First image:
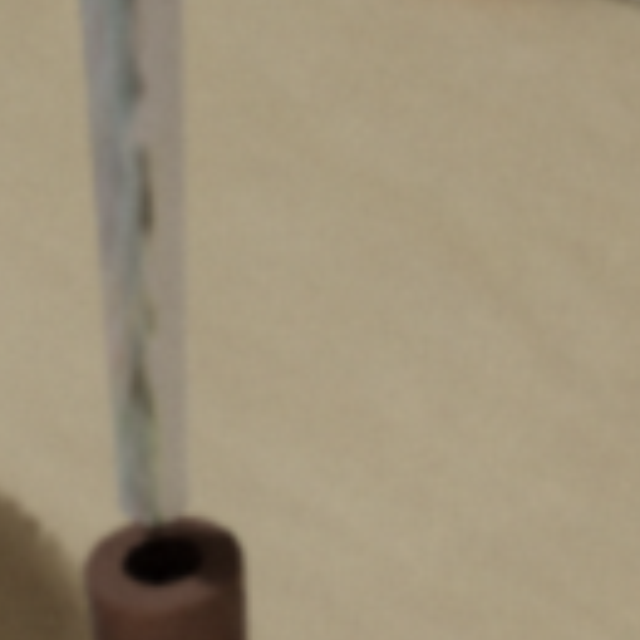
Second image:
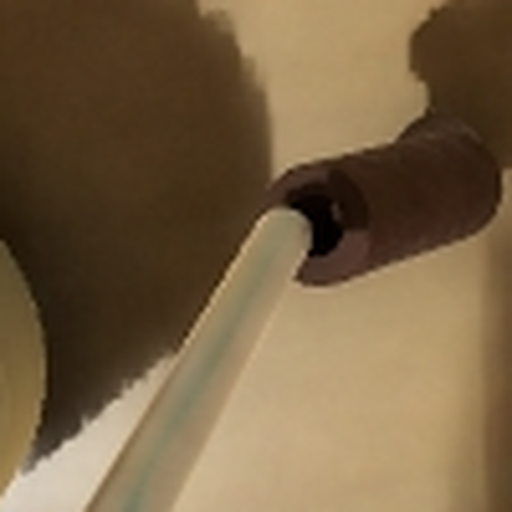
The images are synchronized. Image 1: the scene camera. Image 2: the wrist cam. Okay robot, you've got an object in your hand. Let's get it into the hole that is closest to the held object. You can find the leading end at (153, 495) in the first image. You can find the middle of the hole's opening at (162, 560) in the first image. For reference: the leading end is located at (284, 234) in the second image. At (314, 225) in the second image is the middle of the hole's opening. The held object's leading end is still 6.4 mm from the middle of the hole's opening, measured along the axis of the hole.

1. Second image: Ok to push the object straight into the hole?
No. Tilt the object's back end 15° toward the top of the picture and 12° further from the camera, pivoting on its leading end. Then push it straight in.
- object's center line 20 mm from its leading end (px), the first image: (146, 321)
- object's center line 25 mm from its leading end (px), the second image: (233, 326)
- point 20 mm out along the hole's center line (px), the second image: (221, 252)
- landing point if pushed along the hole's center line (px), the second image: (312, 226)
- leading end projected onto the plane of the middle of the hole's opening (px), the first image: (159, 560)
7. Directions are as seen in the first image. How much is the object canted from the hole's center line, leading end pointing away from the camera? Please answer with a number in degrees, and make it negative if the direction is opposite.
+19
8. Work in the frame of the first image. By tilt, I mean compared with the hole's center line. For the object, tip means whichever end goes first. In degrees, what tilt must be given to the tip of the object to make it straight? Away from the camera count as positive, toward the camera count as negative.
-19°
